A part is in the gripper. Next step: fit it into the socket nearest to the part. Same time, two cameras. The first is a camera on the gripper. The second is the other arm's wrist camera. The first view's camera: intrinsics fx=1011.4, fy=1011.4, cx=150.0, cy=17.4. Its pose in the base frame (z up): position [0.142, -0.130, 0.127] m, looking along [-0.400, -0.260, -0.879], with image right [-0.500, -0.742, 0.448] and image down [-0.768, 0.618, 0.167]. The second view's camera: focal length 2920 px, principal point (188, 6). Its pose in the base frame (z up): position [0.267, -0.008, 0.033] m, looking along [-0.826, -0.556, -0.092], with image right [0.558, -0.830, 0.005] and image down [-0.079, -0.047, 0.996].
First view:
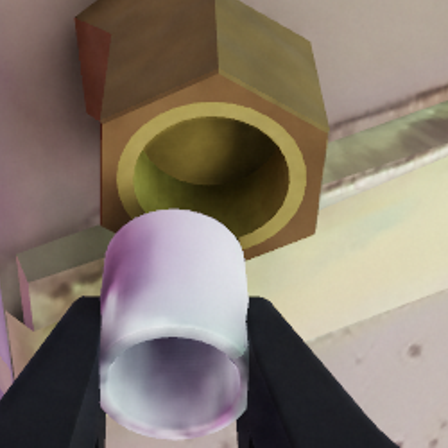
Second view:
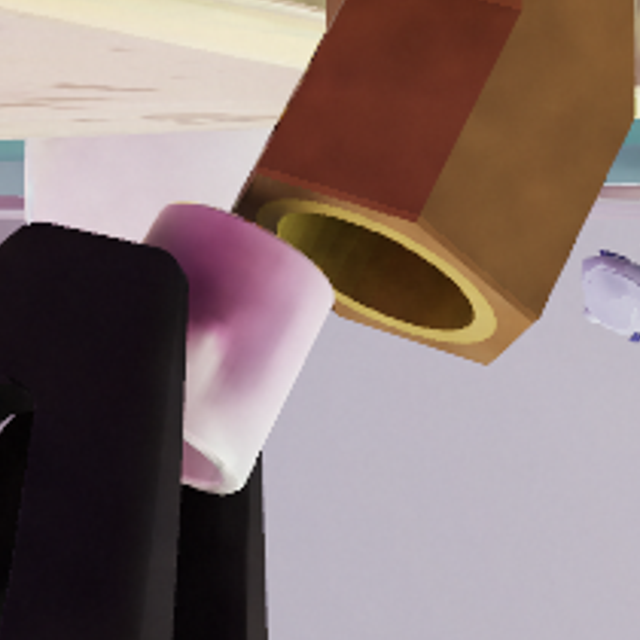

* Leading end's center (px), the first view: (174, 261)
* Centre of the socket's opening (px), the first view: (211, 181)
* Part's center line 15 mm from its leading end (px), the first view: (173, 365)
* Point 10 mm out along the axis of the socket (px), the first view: (213, 241)
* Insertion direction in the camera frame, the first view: [0.03, -0.48, 0.88]
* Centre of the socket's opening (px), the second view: (375, 272)
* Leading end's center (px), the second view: (248, 253)
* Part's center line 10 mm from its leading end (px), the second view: (191, 359)
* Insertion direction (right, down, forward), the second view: [0.45, -0.81, 0.38]
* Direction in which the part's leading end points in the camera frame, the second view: [0.46, -0.81, 0.37]
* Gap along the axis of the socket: 3 mm
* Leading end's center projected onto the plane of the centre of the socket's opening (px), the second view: (266, 219)
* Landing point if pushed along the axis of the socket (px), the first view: (174, 241)
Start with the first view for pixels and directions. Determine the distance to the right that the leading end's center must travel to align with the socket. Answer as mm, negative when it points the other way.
4
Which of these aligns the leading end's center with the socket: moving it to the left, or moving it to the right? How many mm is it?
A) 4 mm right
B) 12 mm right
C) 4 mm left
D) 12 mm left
A
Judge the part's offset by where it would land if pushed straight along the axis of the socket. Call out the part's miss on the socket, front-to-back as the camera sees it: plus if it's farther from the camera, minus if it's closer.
+9 mm
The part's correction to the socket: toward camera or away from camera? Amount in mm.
Toward camera, 9 mm.
